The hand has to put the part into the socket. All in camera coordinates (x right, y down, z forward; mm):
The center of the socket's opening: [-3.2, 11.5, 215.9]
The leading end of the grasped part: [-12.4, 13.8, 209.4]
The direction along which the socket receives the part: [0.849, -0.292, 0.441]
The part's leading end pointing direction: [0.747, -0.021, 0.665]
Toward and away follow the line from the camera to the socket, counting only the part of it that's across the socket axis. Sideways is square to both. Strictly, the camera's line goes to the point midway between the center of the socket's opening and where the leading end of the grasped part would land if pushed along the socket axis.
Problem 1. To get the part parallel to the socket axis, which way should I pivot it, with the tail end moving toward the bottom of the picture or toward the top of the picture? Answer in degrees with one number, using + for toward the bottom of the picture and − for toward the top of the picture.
12

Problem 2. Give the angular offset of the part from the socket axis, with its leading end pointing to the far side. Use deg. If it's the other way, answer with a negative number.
17

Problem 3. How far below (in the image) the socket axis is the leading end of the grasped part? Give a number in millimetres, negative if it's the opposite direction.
-0.8

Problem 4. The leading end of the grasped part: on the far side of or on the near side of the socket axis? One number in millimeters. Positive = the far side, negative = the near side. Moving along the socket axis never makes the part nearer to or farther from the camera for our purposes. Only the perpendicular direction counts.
-1.7
